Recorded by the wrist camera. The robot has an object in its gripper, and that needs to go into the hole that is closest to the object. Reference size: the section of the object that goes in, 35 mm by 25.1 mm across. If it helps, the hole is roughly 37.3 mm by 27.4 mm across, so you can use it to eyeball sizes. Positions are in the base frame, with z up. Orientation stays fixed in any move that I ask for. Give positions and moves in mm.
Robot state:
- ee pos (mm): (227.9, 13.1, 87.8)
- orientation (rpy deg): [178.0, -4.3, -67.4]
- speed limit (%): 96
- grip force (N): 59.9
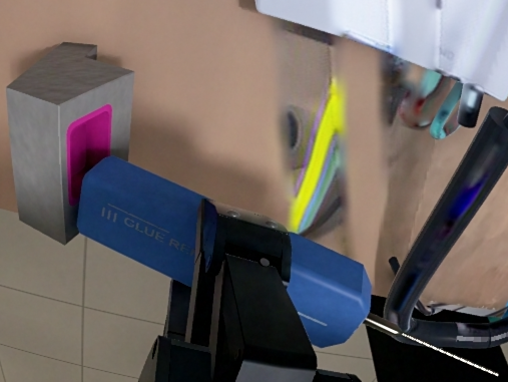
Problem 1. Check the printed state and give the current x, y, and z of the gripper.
(227.9, 13.1, 87.8)
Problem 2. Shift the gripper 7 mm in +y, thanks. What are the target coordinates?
(227.9, 20.1, 87.8)
